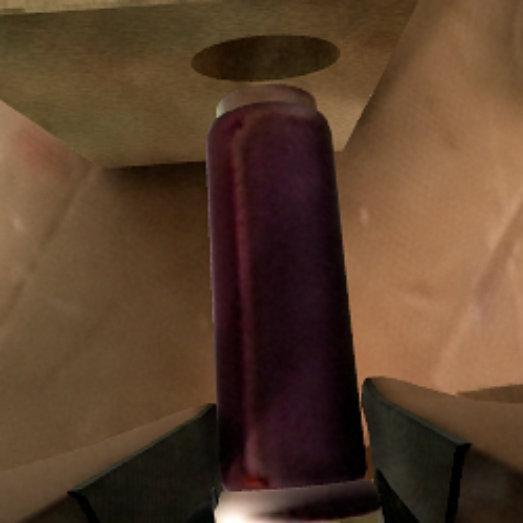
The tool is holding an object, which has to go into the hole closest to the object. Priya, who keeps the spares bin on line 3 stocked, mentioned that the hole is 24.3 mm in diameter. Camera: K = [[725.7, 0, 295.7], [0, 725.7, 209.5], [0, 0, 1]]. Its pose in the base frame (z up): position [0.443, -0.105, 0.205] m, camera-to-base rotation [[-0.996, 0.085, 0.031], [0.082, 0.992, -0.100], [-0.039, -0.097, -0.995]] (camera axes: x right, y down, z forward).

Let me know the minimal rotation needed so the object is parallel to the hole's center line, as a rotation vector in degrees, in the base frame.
[-12, 0, -1]
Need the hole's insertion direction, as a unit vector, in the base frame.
[0.00, -1.00, 0.00]
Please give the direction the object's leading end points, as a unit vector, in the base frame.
[0.01, -0.98, -0.21]
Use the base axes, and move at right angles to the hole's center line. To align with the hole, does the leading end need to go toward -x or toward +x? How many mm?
0 mm
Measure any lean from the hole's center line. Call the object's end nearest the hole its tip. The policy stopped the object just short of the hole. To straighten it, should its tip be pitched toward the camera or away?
Its tip should be pitched toward the camera.
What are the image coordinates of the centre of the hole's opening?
x=265, y=60
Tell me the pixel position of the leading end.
x=266, y=106
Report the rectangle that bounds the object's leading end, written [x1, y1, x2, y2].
[216, 82, 316, 127]
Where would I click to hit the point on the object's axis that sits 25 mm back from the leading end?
x=277, y=256
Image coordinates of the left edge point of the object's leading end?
x=216, y=109
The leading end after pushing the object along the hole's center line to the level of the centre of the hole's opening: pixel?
x=263, y=59
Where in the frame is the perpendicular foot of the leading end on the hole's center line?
x=269, y=106
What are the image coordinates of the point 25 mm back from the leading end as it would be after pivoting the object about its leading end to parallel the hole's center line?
x=279, y=261
